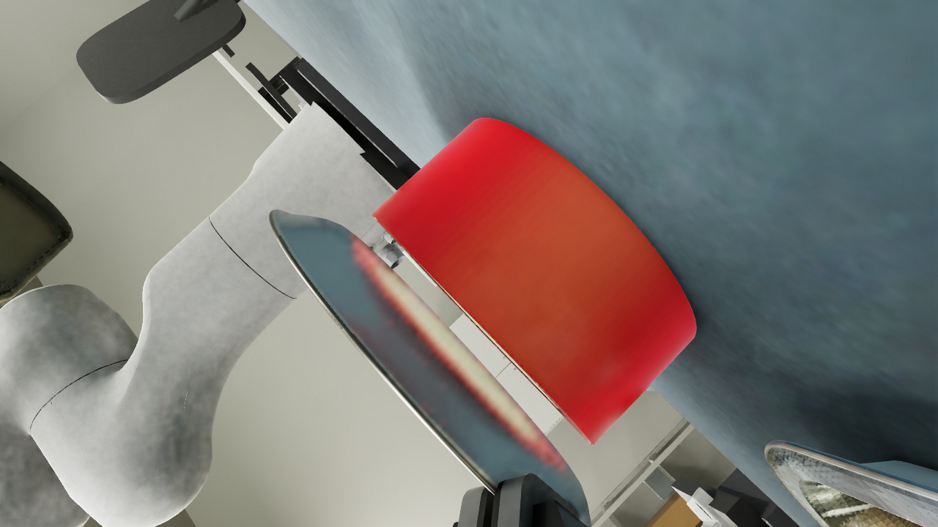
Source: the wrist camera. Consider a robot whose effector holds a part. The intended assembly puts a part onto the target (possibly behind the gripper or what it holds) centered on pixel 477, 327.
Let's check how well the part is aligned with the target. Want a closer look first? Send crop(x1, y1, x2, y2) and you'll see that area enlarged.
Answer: crop(250, 30, 680, 460)
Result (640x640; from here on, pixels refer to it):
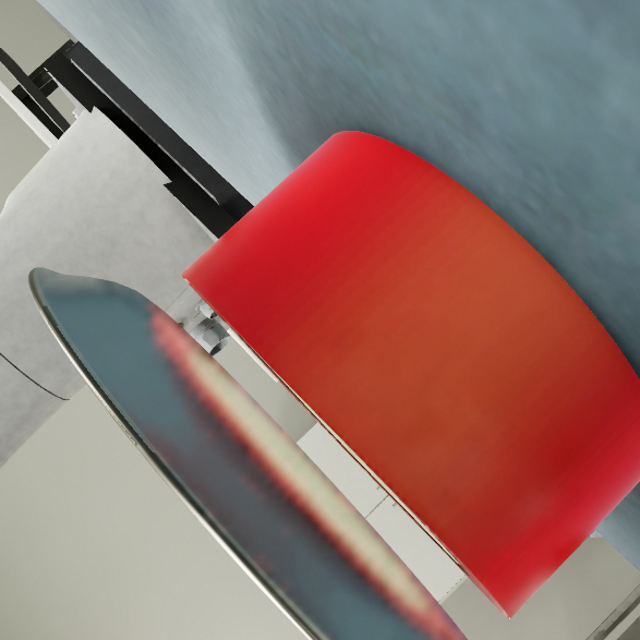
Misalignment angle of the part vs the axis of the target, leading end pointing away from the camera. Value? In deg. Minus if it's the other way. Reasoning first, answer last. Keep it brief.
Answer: If it were straight, the part would be seen about 92° from end-on
It's seen about 93° from end-on
Its back end leans 93 - 92 = 1° farther from the camera, so its leading end points closer to the camera
=> -1
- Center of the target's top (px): (339, 443)
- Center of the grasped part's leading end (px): (313, 474)
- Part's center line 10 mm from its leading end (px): (279, 506)
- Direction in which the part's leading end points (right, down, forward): [0.73, -0.68, 0.06]
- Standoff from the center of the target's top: 8.6 mm
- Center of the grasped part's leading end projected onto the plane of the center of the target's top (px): (342, 446)
